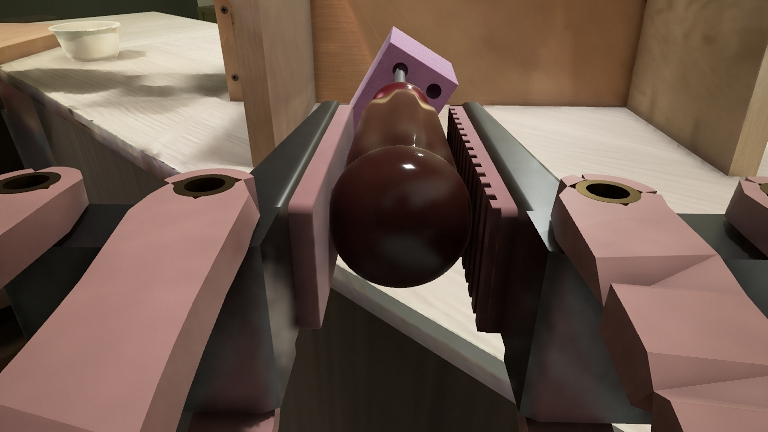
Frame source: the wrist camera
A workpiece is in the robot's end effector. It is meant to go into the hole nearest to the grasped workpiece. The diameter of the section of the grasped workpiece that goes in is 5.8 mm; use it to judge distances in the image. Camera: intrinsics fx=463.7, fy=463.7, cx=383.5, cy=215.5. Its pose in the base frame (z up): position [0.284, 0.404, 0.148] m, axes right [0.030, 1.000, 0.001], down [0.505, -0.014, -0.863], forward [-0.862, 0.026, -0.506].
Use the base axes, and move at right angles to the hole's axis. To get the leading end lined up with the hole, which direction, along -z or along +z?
-z
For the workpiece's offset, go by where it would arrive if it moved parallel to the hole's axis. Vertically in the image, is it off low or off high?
High
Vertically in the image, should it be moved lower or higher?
Lower
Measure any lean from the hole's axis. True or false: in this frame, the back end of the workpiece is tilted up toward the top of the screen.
True
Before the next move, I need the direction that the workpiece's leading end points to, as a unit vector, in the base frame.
[-0.99, 0.06, -0.11]
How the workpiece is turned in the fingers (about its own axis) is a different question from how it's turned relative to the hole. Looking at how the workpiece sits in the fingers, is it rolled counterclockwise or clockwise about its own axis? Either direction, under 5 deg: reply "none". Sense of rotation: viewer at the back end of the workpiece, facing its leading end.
clockwise
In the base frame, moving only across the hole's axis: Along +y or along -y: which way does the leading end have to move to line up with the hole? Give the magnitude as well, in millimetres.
0.2 mm +y
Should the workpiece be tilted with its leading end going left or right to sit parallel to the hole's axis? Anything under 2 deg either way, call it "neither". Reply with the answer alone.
neither
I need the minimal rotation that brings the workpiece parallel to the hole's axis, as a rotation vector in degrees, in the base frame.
[0, 6, -1]
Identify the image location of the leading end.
[399, 73]
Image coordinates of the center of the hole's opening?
[400, 70]
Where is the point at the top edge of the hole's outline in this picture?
[400, 62]
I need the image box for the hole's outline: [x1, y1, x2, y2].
[392, 62, 408, 78]
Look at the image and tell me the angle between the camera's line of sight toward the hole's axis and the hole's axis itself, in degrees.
13
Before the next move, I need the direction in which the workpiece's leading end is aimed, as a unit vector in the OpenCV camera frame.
[0.03, -0.41, 0.91]
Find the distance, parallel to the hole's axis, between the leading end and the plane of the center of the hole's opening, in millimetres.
Unclear when looking along the axis: roughly 0 to 26 mm. A side view would settle it.
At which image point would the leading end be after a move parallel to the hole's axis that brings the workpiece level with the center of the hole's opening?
[399, 67]
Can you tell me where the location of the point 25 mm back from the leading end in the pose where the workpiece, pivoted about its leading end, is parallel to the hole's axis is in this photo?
[398, 85]
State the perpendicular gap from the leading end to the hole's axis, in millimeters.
1.9
